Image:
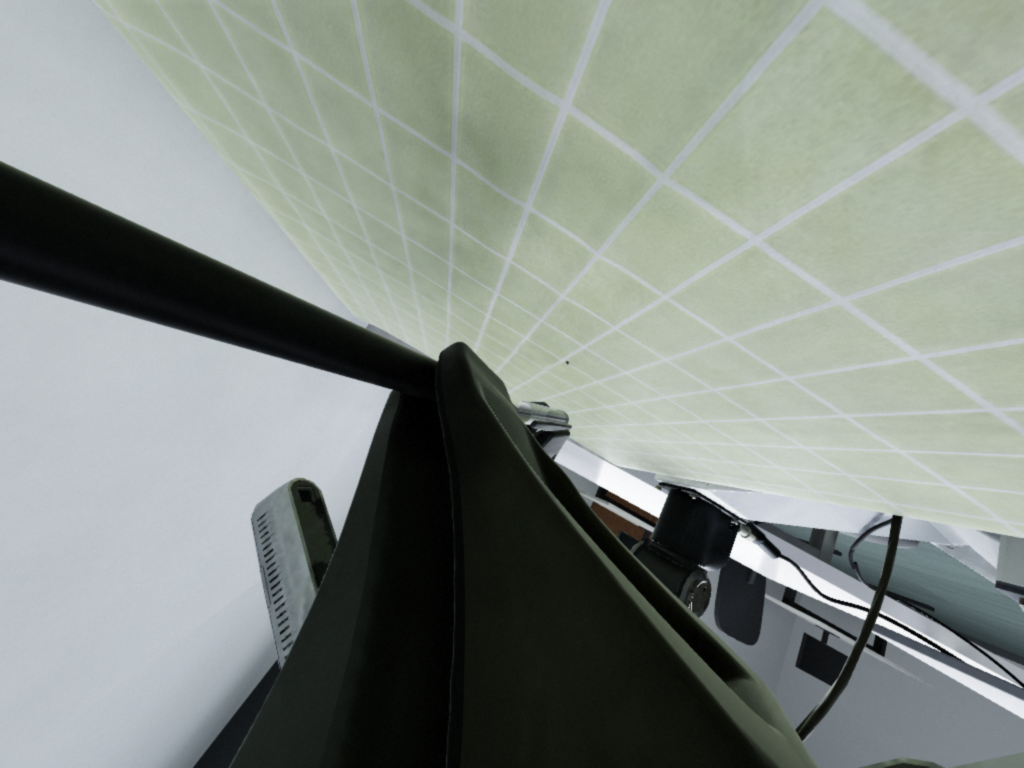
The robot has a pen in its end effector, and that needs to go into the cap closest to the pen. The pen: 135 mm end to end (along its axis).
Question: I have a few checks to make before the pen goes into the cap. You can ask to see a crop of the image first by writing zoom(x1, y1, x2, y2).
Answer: zoom(460, 370, 560, 470)
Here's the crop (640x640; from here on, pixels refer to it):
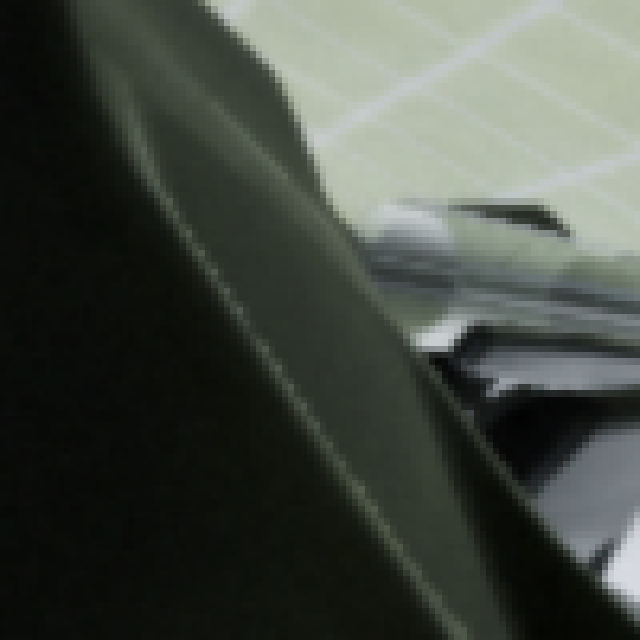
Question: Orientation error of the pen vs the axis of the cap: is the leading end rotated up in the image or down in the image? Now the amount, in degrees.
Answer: Hard to tell from this view: somewhere between 28 degrees up and 10 degrees down. A closer look or another angle would help.
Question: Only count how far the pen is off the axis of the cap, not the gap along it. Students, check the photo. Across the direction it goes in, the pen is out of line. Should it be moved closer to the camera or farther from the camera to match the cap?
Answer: Farther
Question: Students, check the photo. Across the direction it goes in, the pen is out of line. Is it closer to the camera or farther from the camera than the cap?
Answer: Closer
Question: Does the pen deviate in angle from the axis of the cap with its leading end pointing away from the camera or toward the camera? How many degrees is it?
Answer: Unclear from this view: somewhere between 23 degrees toward and 15 degrees away. I'd look again from closer, or from another side.
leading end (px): [350, 261]
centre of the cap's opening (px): [397, 271]
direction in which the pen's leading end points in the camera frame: [0.35, 0.20, 0.92]
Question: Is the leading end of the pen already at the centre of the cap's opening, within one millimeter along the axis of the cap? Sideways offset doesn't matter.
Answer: no
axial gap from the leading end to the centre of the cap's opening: 8.9 mm
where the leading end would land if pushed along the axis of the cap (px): [419, 273]
